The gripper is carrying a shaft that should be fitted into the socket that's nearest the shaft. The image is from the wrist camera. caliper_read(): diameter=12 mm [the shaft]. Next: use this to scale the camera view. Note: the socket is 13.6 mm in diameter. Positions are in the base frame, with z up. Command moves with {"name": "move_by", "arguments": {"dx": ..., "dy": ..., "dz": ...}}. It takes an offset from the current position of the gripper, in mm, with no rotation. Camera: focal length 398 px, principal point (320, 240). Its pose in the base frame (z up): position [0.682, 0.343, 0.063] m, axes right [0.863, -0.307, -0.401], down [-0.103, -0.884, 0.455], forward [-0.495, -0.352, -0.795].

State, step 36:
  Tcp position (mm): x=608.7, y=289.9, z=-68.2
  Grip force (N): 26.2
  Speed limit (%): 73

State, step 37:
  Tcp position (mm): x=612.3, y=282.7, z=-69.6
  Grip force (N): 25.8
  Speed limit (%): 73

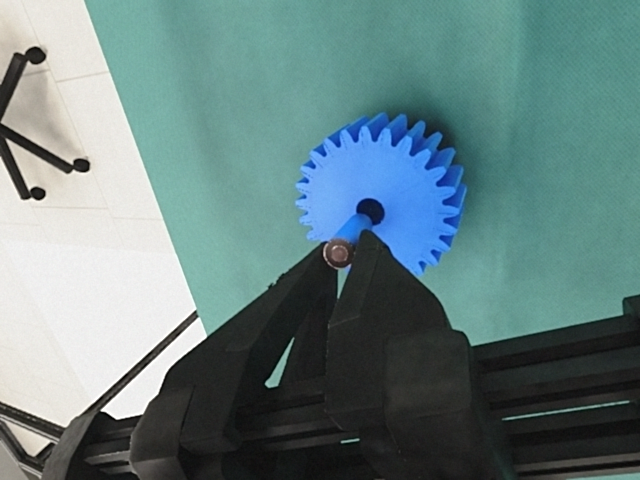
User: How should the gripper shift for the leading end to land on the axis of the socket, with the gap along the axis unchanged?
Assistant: {"name": "move_by", "arguments": {"dx": 4.6, "dy": 4.1, "dz": 0.0}}
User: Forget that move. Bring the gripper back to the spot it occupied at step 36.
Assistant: {"name": "move_by", "arguments": {"dx": -3.6, "dy": 7.2, "dz": 1.4}}
